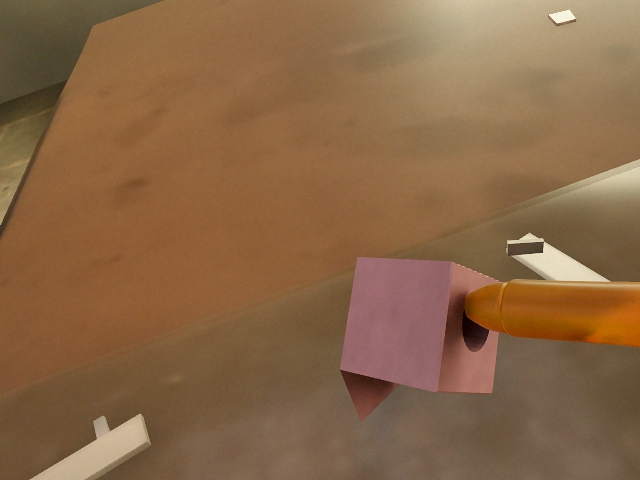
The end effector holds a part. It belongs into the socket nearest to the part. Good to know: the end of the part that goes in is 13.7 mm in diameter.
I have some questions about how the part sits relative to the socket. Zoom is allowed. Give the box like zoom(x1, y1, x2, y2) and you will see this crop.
zoom(390, 180, 640, 430)
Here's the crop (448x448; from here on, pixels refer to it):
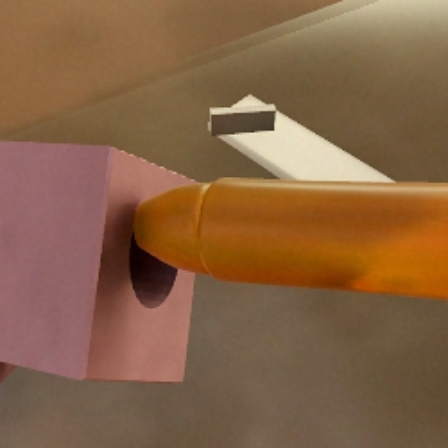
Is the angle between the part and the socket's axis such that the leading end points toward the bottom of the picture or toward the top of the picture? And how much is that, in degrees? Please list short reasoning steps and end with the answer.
Leading end at [143, 225]
30 mm back along its center line: [372, 237]
If it were straight, that would be at [373, 250]
The difference has a component of 12.4 px toward the top of the picture
At about 8.33 px/mm, that's 12.4 / 8.33 = 1.5 mm
Its back end leans asin(1.5 / 30) = 3° that way, so its leading end points toward the bottom of the picture
Answer: 3° down
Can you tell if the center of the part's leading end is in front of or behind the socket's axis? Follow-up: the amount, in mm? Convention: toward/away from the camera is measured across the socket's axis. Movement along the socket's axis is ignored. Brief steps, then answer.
Leading end at [143, 225], socket at [156, 252]
Gap along the axis ≈ 1.4 mm
Pushed straight in, it lands at [134, 224]
Its miss has a component of 23.5 px toward the viewer
Scale that way ≈ 3.18 px/mm
Offset = 23.5 / 3.18 = 7.4 mm
Answer: 7.4 mm in front
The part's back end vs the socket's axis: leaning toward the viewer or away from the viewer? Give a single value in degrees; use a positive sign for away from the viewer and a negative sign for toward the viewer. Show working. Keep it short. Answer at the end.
If it were straight, the part would be seen about 63° from end-on
It's seen about 62° from end-on
Its back end leans 63 - 62 = 1° toward the viewer, so its leading end points away from the viewer
Answer: -1
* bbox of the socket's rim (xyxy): [129, 196, 180, 308]
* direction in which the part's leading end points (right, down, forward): [-0.72, 0.04, 0.69]
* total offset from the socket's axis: 8.3 mm
